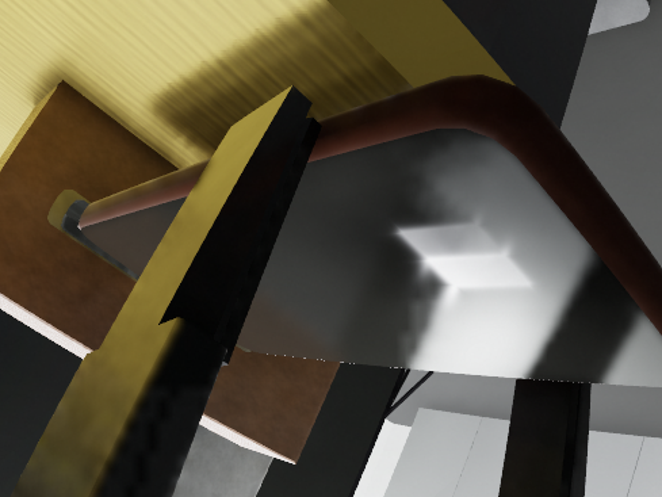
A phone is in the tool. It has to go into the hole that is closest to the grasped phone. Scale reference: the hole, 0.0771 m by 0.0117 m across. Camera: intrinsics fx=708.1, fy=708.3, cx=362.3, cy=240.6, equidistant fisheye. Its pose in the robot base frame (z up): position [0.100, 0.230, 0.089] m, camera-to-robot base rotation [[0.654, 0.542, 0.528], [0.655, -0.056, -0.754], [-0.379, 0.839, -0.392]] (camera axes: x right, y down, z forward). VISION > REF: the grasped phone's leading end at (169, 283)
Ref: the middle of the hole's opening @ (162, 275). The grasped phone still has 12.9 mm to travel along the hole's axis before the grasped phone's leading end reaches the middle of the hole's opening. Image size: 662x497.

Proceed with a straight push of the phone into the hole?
No. Shift the phone 2.7 mm up in the image and 3.3 mm away from the camera. Then push it straight in.
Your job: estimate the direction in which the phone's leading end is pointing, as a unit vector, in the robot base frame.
[0.02, -1.00, 0.00]
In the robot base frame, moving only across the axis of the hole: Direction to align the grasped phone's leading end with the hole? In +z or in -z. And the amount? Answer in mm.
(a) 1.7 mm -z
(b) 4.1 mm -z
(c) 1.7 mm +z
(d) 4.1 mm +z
b
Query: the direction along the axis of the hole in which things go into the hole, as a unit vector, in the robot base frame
[0.02, -1.00, 0.00]
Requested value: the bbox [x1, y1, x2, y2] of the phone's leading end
[79, 212, 251, 347]
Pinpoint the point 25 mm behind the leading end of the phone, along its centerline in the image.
(205, 282)
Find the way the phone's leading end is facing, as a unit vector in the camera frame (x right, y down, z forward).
[-0.64, 0.07, 0.77]
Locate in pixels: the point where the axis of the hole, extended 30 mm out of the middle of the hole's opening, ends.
(202, 272)
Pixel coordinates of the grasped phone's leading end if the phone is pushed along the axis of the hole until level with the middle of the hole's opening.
(153, 284)
